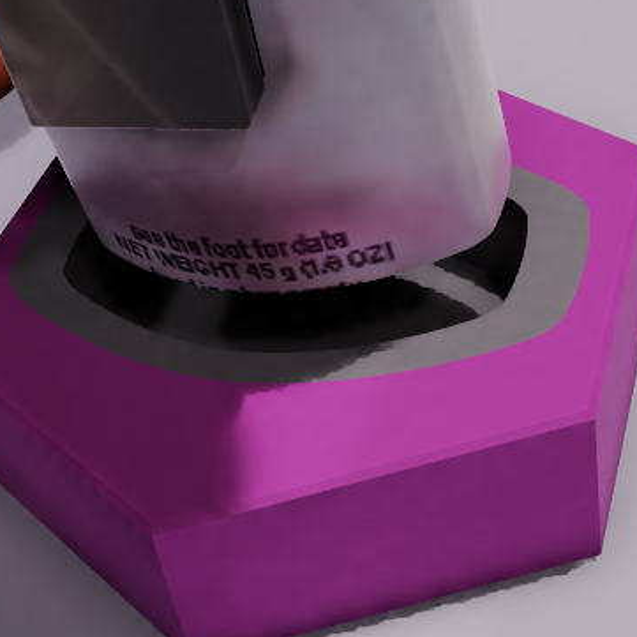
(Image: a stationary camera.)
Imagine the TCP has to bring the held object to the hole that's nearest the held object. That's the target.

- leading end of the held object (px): (297, 193)
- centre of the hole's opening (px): (289, 242)
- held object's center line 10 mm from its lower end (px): (272, 126)
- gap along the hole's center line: 6.6 mm
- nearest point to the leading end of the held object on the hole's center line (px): (279, 195)
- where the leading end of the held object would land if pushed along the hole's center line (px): (306, 240)

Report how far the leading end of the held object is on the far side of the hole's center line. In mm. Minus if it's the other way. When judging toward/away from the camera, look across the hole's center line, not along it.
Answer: -0.3

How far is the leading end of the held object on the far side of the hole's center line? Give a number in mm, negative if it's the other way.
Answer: -0.3

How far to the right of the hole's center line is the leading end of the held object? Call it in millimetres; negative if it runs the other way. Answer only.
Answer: 1.9

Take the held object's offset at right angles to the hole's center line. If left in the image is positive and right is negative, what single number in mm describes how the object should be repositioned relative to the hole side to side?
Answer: +1.9 mm

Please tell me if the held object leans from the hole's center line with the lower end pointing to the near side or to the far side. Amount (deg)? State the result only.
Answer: far side, 5 degrees
